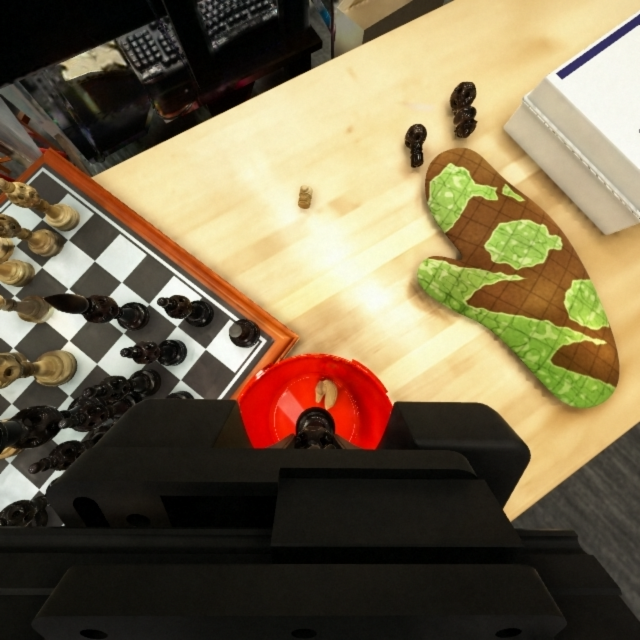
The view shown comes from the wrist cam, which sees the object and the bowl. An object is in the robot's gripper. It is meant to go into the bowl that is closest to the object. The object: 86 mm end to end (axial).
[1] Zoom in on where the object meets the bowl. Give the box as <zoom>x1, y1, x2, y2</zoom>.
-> <zoom>70, 250, 460, 640</zoom>
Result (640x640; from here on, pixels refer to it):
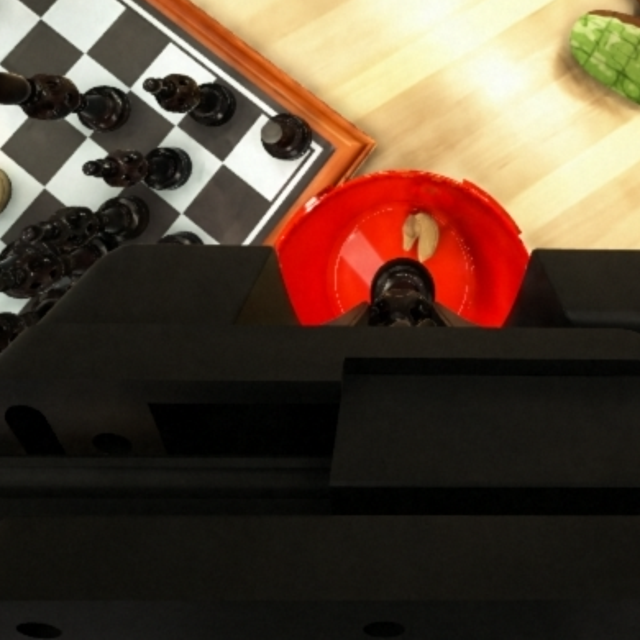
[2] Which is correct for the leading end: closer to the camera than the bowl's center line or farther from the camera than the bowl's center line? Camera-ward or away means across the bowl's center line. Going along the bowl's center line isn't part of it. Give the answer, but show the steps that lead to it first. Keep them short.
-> Leading end at (402, 291), bowl at (401, 317)
Gap along the axis ≈ 3.4 mm
Pushed straight in, it lands at (402, 289)
Its miss has a component of 27.9 px closer to the camera
Scale that way ≈ 2.22 px/mm
Offset = 27.9 / 2.22 = 12.6 mm
Final answer: closer
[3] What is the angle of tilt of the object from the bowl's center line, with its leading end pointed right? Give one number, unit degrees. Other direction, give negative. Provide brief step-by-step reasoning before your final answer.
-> Leading end at (402, 291)
30 mm back along its center line: (403, 312)
If it were straight, that would be at (403, 313)
The difference has a component of 0.2 px right
At about 2.52 px/mm, that's 0.2 / 2.52 = 0.1 mm
Its back end leans asin(0.1 / 30) = 0° that way
Final answer: 0
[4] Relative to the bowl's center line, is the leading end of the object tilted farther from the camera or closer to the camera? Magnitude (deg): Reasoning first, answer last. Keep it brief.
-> Leading end at (402, 291)
30 mm back along its center line: (403, 312)
If it were straight, that would be at (403, 313)
The difference has a component of 1.0 px closer to the camera
At about 2.67 px/mm, that's 1.0 / 2.67 = 0.4 mm
Its back end leans asin(0.4 / 30) = 1° that way, so its leading end points farther from the camera
Final answer: farther, 1°
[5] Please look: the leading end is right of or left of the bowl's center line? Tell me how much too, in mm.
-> right, 0.8 mm
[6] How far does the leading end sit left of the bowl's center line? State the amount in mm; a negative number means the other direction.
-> -0.8
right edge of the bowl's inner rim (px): (542, 312)
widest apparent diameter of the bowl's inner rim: 301 px
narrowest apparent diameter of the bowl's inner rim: 280 px
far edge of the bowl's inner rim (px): (404, 476)
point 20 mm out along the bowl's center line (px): (401, 334)
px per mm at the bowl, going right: 2.1
